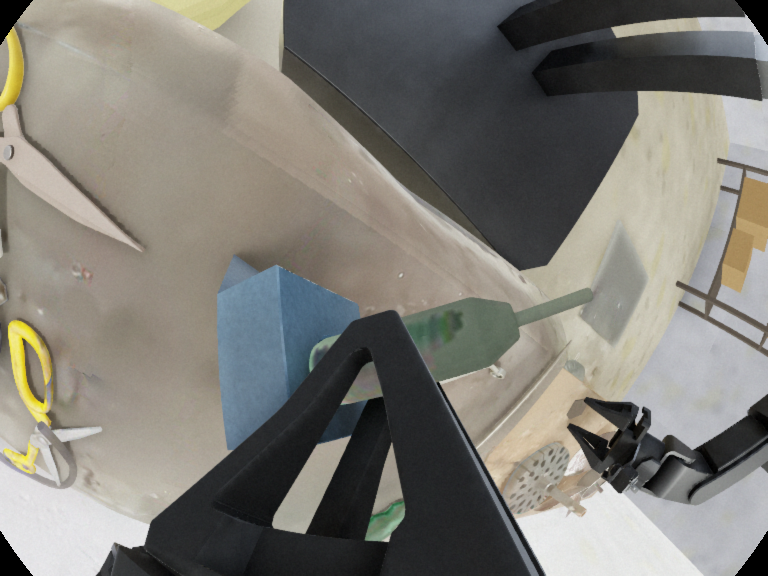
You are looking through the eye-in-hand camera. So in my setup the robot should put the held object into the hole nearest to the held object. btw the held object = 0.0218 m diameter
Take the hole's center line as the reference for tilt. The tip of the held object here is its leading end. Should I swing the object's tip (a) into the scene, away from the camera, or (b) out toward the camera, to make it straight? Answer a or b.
a
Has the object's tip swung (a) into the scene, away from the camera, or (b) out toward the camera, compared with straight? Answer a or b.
b
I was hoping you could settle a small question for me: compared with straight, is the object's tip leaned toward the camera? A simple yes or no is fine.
Yes
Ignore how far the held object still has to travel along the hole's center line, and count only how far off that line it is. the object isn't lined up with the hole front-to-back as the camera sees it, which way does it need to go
back, away from the camera
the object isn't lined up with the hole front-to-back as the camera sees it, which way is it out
forward, toward the camera
